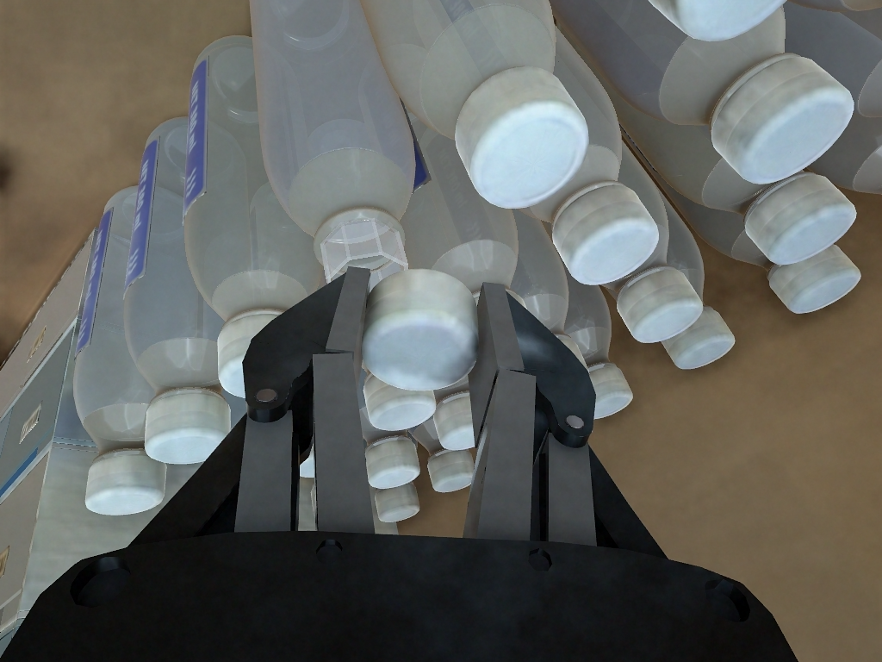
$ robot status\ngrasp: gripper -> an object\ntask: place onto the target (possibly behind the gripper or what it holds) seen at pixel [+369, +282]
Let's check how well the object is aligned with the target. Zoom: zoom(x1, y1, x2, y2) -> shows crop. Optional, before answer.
zoom(220, 150, 510, 440)
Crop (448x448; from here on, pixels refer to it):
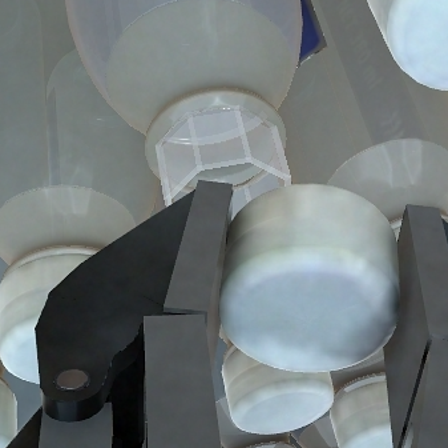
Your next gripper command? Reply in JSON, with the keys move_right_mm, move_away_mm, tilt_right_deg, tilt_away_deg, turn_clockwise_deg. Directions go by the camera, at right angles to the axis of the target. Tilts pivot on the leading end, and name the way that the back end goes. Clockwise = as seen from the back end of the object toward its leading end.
{"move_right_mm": -13.0, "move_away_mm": 1.9, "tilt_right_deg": 13, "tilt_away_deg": 11, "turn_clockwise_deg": 0}
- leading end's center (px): x=311, y=249
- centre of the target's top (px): x=230, y=204
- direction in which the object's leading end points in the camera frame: [0.00, -0.72, 0.69]
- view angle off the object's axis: 44°
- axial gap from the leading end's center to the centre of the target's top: 17 mm
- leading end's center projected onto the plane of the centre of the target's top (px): x=292, y=183
